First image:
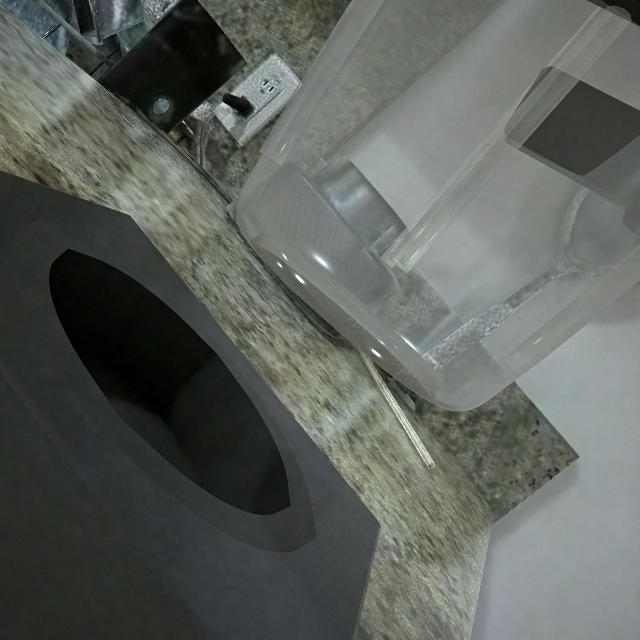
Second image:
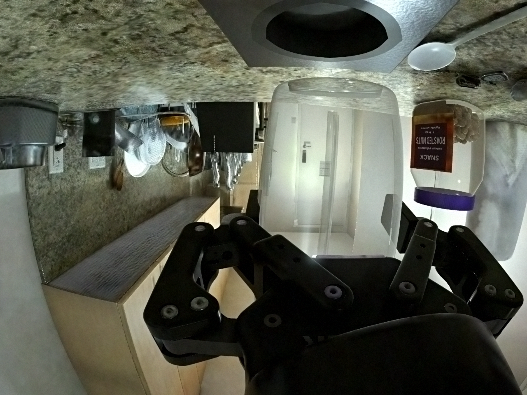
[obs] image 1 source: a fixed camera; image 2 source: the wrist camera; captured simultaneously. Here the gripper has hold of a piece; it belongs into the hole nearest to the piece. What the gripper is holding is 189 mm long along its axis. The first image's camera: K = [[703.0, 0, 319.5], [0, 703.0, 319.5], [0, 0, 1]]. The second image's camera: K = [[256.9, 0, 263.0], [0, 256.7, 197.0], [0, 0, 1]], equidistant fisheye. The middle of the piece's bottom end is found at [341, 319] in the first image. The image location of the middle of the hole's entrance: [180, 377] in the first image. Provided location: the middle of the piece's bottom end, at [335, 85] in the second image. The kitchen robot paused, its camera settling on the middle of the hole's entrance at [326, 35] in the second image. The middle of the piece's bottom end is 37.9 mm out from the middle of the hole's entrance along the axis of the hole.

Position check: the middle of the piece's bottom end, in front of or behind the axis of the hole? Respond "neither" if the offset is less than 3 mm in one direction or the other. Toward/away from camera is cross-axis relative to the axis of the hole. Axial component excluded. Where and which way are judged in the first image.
in front

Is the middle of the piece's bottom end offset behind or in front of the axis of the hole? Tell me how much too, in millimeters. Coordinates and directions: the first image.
5 mm in front

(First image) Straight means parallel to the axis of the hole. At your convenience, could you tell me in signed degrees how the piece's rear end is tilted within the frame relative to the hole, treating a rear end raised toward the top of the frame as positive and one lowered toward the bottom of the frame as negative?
+8°

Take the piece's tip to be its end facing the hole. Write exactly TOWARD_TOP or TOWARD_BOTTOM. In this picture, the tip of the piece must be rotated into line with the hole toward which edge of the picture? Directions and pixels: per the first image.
TOWARD_TOP

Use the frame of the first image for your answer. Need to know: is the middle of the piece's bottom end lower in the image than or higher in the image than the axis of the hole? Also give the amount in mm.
13 mm lower

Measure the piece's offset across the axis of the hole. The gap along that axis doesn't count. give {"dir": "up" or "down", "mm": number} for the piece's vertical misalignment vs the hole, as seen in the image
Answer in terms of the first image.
{"dir": "down", "mm": 13}
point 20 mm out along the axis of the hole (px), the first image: [244, 322]
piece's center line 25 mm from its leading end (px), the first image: [418, 231]
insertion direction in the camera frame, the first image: [-0.76, 0.64, 0.12]
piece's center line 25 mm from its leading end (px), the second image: [334, 129]
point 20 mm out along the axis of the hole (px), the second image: [326, 63]
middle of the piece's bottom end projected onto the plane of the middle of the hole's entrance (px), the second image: [333, 25]
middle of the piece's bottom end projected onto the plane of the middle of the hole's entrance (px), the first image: [212, 427]
